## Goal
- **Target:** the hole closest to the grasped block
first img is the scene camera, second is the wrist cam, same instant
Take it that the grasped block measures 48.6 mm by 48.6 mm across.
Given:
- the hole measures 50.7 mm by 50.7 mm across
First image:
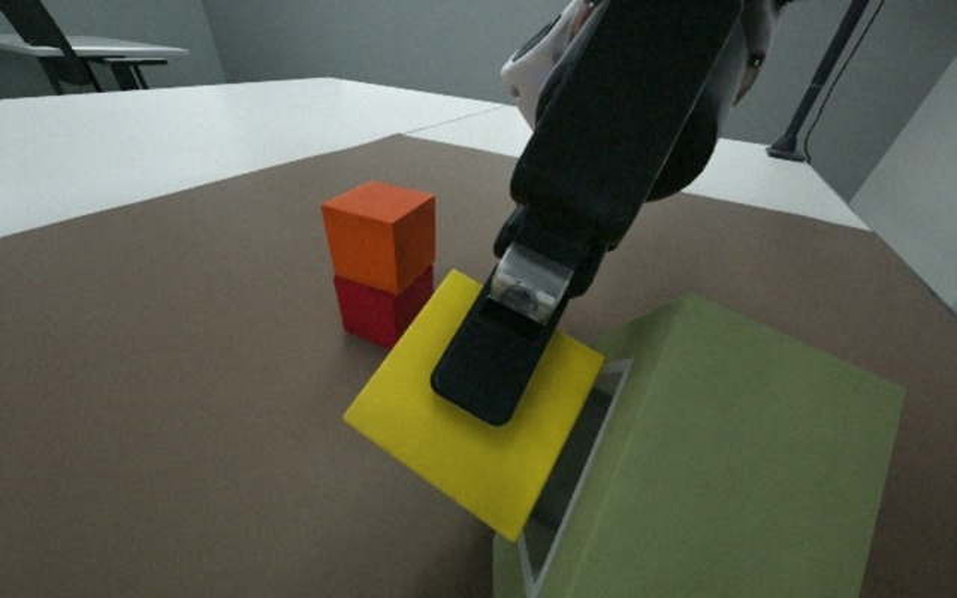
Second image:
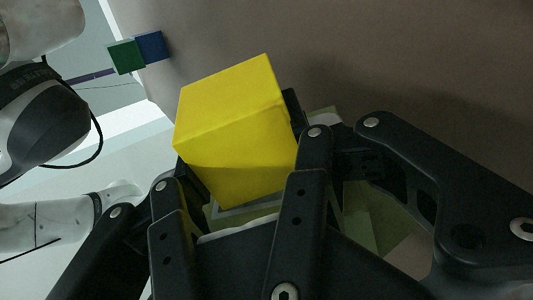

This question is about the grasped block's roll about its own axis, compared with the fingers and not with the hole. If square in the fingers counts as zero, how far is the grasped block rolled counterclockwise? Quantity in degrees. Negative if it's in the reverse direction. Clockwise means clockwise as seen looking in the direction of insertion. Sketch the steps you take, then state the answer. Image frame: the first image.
Across its leading end, its midline runs from x=504, y=522 to x=580, y=374
Square in the fingers, that would run from x=504, y=521 to x=581, y=373
So it's rolled about 2° counterclockwise
So: 2
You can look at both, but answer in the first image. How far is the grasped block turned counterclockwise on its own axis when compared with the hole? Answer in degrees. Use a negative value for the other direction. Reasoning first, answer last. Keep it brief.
Across its leading end, its midline runs from x=504, y=522 to x=580, y=374
Matched to the hole, that would run from x=503, y=518 to x=583, y=372
So it's rolled about 9° counterclockwise
So: 9
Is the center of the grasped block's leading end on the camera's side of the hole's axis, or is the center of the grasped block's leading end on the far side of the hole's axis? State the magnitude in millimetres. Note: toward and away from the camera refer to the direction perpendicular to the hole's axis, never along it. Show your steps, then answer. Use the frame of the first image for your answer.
The first image: leading end at x=545, y=442, hole at x=561, y=452
The second image: leading end at x=261, y=162, hole at x=263, y=169
Let g be the gap along the axis, d the offset away from the first image's camera, and s the offset downward in the first image
s ≈ -0.4 mm
In the first image it looks 5.3 mm out along the axis: 0.97 g + 0.22 d = 5.3
In the second image it looks 0.4 mm across the axis (right is positive): 0.96 d + 0.29 s = 0.4
Solving: g = 5.3 mm, d = 0.5 mm
So: 0.5 mm to the far side
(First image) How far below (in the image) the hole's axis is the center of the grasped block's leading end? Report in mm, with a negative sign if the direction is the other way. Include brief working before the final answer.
Leading end at x=545, y=442, hole at x=561, y=452
Gap along the axis ≈ 5.3 mm
Pushed straight in, it lands at x=561, y=451
Its miss has a component of 1.4 px up in the image
Scale that way ≈ 3.49 px/mm
Offset = 1.4 / 3.49 = 0.4 mm
So: -0.4
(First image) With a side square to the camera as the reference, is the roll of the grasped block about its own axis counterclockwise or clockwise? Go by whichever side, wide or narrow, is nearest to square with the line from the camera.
counterclockwise
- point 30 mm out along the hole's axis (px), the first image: x=472, y=404
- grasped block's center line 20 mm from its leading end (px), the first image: x=488, y=405
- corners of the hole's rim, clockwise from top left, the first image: x=576, y=378, x=624, y=371, x=534, y=586, x=518, y=509
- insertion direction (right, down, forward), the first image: [0.89, 0.44, -0.15]
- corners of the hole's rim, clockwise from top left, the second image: x=229, y=152, x=302, y=131, x=310, y=192, x=217, y=213
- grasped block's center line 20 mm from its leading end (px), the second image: x=247, y=137
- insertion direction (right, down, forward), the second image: [0.35, 0.73, 0.58]
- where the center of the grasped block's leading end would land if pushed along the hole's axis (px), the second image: x=264, y=169
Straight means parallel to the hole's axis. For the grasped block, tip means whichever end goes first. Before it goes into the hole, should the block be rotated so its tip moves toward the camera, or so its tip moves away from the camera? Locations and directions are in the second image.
It should be rotated so its tip moves toward the camera.
